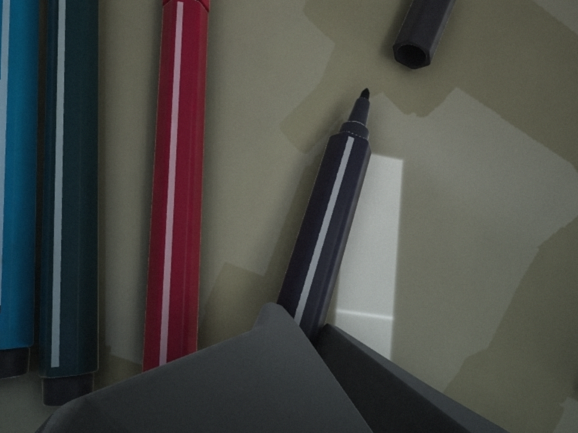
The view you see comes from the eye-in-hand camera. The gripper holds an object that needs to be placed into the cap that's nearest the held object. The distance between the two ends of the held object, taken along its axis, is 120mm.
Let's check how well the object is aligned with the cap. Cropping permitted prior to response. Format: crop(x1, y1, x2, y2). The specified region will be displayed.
crop(270, 0, 530, 260)
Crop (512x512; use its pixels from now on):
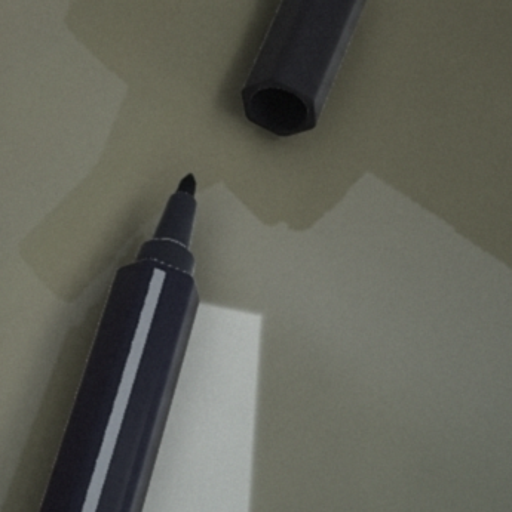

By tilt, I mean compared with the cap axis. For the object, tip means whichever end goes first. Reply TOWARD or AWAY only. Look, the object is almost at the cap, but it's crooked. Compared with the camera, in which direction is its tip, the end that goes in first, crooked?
AWAY

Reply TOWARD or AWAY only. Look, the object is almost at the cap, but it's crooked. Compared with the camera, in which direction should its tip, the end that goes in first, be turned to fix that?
TOWARD

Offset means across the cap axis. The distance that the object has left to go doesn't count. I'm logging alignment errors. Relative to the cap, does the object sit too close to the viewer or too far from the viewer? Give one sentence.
It sits too close to the viewer.

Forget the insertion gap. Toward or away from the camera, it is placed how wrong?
Too much toward the camera
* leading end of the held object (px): (191, 173)
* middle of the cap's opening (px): (278, 109)
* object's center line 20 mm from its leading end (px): (153, 300)
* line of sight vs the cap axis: 51 degrees
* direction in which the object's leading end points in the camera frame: [0.29, -0.88, 0.38]

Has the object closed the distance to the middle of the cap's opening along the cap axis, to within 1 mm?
no
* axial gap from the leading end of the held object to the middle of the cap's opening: 18.4 mm
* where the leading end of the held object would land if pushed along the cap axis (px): (238, 66)
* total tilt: 8 degrees
